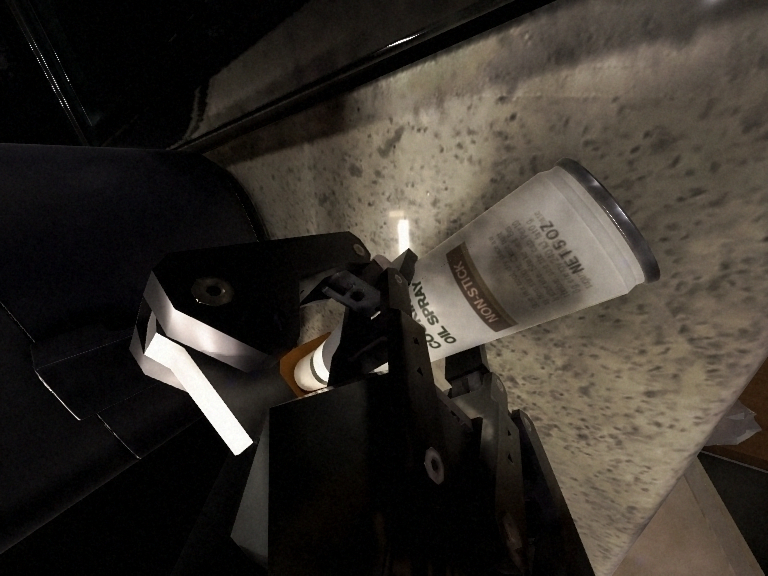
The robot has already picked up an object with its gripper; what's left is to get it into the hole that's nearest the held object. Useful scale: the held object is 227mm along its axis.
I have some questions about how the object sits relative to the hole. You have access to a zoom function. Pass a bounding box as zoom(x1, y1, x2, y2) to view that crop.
zoom(260, 310, 360, 410)
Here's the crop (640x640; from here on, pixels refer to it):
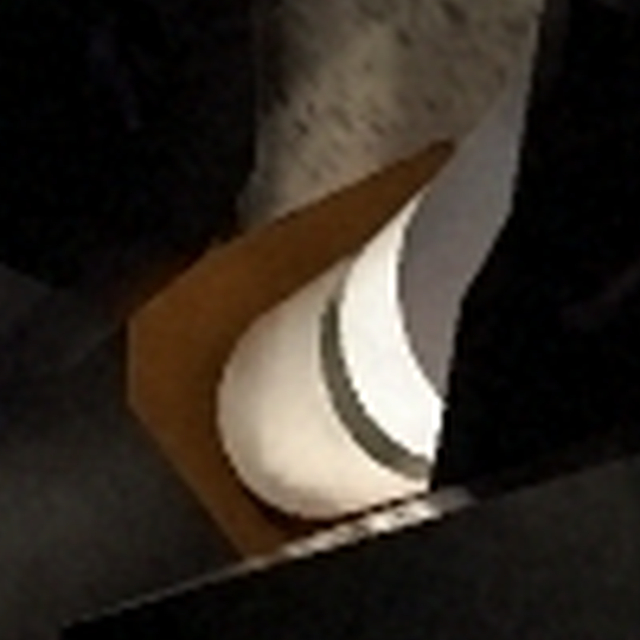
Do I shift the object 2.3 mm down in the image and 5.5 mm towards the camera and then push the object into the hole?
No. That move goes the wrong way. Tilt the object's back end 2 degrees down in the image and 3 degrees towards the camera, pivoting on its leading end. Move the object 2.3 mm down in the image and 5.5 mm away from the camera. Then push it straight in.
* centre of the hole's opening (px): [344, 413]
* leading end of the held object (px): [312, 408]
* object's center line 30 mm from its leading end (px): [415, 354]
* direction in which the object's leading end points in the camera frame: [-0.66, 0.47, 0.59]
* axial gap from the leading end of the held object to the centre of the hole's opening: 2.2 mm
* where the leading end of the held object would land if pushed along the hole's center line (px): [306, 411]
